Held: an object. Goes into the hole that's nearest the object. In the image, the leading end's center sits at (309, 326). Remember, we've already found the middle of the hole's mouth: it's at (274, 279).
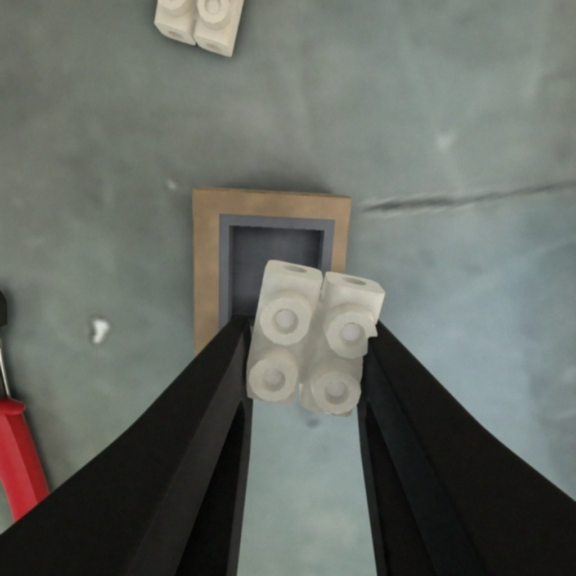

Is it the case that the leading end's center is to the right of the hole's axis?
yes
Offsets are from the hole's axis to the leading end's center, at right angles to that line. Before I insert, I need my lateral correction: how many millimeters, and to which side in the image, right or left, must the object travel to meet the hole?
7.1 mm, left
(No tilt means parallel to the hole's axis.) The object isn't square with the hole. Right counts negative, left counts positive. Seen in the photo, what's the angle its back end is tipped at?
3°
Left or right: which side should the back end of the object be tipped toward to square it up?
Right
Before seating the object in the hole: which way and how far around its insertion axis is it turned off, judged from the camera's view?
clockwise 8°
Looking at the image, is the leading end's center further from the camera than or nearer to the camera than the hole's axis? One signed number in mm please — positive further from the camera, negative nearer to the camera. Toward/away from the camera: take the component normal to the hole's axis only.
+3.7
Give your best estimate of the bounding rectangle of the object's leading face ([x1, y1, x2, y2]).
[249, 258, 375, 388]
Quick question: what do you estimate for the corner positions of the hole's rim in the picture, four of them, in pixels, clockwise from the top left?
(229, 225), (324, 230), (316, 329), (227, 325)
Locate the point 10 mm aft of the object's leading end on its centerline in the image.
(310, 346)
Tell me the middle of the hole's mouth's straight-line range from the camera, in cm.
9.8 cm
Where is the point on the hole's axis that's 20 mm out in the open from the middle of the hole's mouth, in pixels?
(273, 302)
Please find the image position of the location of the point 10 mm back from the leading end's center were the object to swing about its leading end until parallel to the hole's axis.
(314, 347)
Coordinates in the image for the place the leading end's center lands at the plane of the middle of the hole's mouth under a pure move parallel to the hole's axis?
(302, 290)
